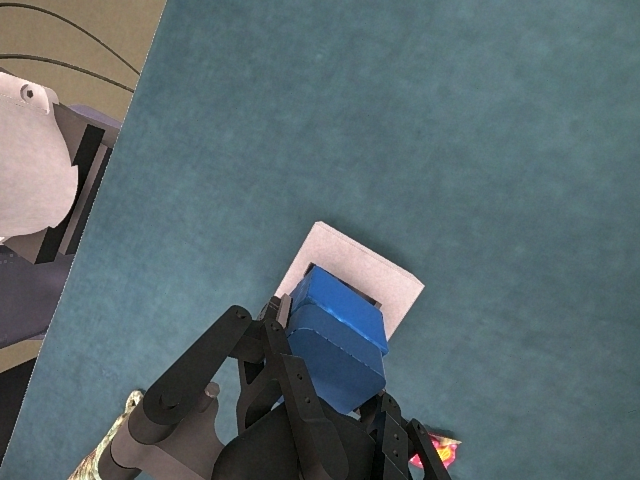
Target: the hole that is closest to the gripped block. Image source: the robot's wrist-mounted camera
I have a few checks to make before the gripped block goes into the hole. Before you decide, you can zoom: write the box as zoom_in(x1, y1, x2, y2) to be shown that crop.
zoom_in(220, 190, 420, 390)
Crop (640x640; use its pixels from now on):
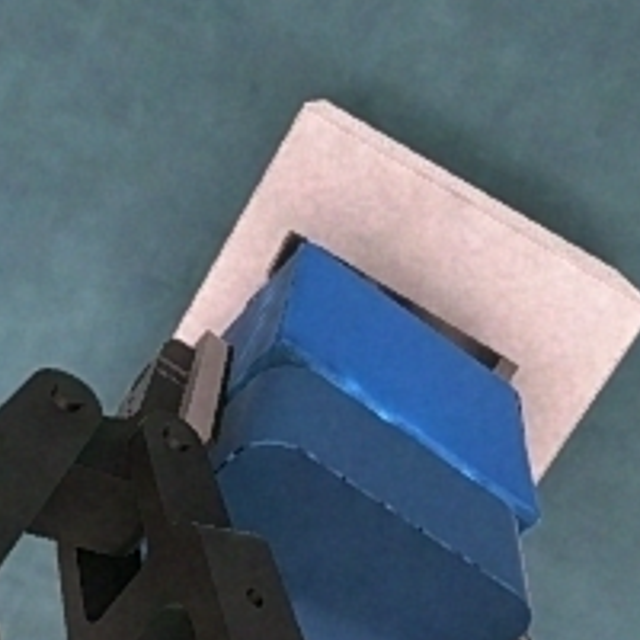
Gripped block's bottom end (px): [332, 398]
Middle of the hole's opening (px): [338, 403]
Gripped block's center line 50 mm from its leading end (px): [307, 582]
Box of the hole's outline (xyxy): [168, 228, 520, 574]
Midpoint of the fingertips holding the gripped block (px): [321, 458]
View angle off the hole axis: 24.0°
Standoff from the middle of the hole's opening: 15.7 mm
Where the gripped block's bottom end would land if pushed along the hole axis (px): [339, 374]
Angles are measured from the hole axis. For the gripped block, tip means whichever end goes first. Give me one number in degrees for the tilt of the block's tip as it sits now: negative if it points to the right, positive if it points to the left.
+5.5°
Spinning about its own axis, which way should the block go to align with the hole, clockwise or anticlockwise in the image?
It should go anticlockwise.
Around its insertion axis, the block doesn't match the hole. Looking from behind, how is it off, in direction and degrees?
Clockwise by 9.4°
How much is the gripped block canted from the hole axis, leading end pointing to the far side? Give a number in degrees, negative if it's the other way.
-16.3
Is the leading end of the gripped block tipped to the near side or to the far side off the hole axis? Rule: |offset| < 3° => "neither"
Near side
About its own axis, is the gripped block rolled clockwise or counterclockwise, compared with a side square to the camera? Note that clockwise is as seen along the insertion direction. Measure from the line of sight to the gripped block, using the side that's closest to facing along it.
Clockwise
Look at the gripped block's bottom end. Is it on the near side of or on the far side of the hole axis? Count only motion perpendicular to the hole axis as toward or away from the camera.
Near side
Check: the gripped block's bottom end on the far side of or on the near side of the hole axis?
Near side
